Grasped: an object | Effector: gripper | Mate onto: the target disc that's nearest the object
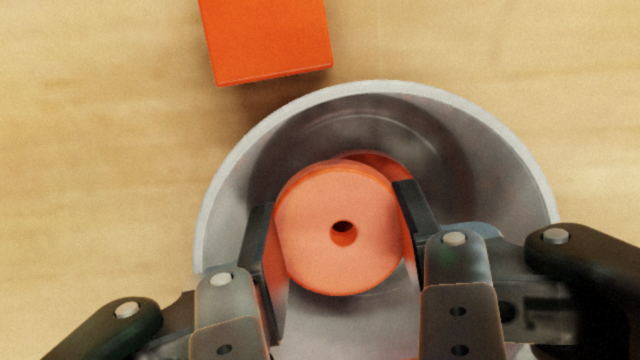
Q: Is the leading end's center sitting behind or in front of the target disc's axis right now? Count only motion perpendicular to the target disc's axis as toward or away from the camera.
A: In front
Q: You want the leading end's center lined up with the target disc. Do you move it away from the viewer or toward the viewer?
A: Away
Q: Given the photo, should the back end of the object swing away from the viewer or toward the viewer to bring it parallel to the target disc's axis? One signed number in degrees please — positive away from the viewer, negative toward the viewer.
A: -3
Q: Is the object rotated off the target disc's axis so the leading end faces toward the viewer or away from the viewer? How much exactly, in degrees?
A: 3° toward
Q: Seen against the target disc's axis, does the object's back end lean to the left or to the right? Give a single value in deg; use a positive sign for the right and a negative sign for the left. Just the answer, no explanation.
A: -1
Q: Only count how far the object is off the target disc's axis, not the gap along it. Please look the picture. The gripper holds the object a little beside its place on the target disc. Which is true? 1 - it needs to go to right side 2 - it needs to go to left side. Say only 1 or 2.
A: 1
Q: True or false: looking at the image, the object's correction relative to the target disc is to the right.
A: True
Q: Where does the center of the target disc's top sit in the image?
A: (363, 213)
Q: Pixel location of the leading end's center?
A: (338, 221)
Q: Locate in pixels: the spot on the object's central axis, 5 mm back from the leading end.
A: (338, 227)
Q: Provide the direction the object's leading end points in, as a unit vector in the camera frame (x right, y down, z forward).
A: [0.00, -0.29, 0.96]
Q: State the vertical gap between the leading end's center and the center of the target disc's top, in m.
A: 0.0142
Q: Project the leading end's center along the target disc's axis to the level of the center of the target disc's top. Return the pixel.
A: (336, 207)
